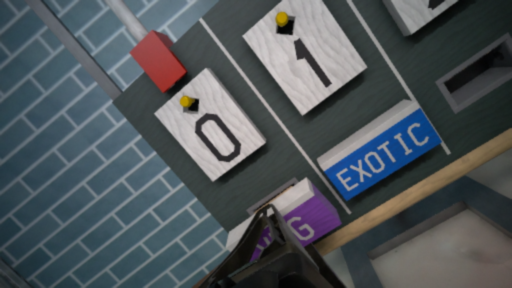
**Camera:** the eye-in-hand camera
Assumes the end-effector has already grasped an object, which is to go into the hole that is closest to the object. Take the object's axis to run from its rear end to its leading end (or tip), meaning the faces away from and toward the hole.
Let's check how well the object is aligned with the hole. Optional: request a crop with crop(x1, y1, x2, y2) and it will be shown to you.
crop(220, 140, 320, 240)
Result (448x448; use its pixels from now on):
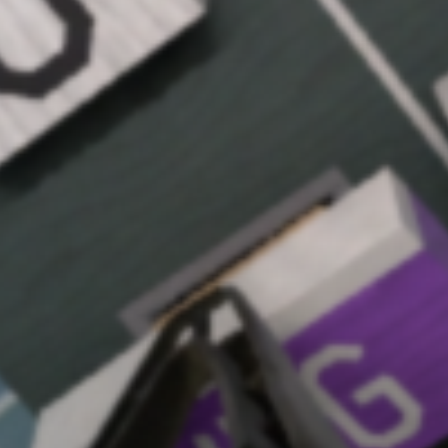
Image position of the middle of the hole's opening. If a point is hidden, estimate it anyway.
[269, 298]
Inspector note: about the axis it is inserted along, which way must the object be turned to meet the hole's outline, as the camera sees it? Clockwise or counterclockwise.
clockwise
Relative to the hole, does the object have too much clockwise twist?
No.
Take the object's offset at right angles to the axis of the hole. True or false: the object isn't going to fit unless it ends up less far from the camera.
False
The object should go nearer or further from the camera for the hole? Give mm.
Further, 3.3 mm.
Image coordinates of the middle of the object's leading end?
[267, 289]
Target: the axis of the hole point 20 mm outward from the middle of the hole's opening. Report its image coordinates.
[270, 358]
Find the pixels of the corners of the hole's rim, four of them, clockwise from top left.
[145, 317], [329, 194], [396, 278], [212, 396]
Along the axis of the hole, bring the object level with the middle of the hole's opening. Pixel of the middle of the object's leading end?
[267, 282]
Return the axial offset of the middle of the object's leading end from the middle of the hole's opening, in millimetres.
2.6 mm
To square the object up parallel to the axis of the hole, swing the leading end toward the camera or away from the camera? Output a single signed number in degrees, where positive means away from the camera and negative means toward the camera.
7
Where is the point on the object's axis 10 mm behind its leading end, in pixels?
[269, 324]
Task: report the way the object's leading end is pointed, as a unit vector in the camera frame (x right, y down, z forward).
[0.06, -0.38, 0.92]
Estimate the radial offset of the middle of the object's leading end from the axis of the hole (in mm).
3.3 mm
